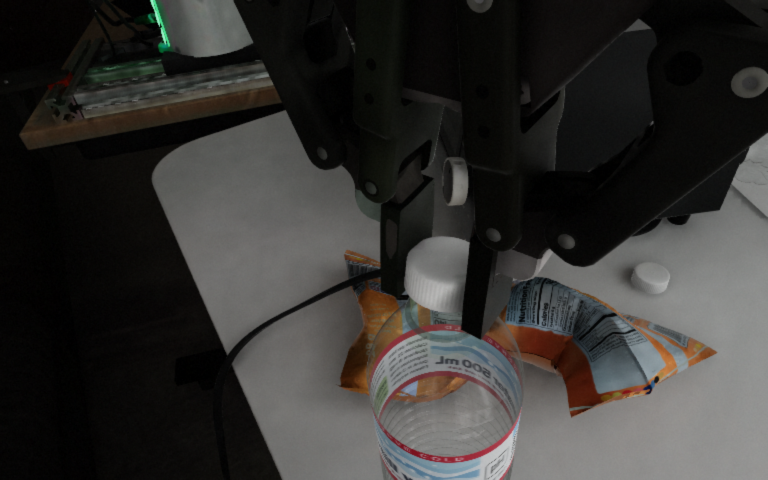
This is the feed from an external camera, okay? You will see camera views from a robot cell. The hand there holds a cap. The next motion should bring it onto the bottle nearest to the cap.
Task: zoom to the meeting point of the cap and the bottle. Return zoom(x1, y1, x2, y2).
zoom(360, 250, 510, 400)
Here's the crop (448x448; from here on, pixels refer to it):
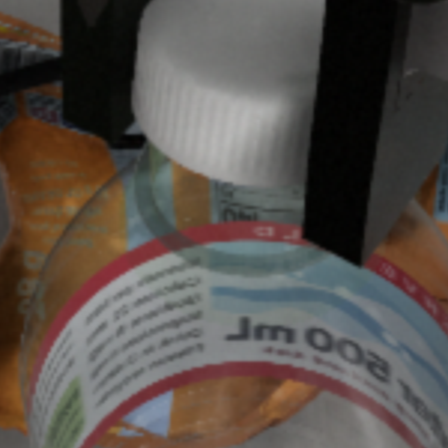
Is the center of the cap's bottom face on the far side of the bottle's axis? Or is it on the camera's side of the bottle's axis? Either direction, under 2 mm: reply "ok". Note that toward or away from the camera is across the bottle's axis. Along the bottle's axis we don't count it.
ok
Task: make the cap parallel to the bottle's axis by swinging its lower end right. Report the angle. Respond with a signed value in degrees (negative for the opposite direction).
7
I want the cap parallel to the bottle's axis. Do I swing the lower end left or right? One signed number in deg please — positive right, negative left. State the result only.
7
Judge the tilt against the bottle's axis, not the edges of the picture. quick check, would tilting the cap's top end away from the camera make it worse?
yes
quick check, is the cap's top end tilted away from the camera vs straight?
yes
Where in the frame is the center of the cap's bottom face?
(251, 103)
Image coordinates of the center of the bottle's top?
(251, 175)
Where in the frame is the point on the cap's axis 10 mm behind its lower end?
(261, 33)
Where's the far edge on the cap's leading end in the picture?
(249, 30)
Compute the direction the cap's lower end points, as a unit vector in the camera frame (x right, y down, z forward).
[-0.04, 0.82, 0.58]
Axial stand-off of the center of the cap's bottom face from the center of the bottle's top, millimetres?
12 mm
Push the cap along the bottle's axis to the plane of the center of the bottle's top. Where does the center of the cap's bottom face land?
(252, 177)
